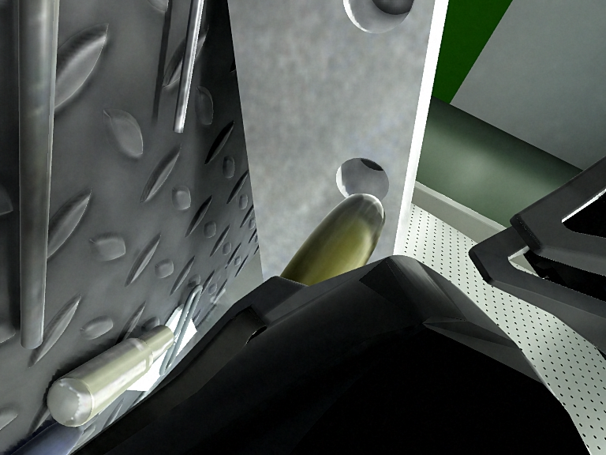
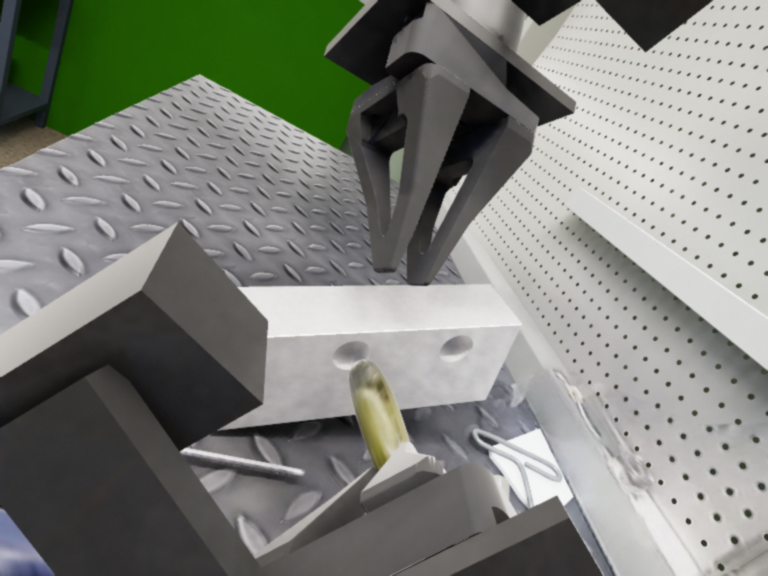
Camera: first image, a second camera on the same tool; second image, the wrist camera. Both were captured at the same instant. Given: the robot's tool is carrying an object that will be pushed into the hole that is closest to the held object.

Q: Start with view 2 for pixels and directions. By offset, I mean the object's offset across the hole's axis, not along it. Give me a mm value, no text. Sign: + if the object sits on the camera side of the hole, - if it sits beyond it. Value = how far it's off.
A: 5.2

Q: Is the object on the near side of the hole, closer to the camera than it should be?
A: Yes

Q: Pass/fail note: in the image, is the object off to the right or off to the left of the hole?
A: Off to the right

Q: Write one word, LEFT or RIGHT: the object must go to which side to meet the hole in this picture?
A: LEFT

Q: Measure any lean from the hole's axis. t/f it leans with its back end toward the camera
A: false
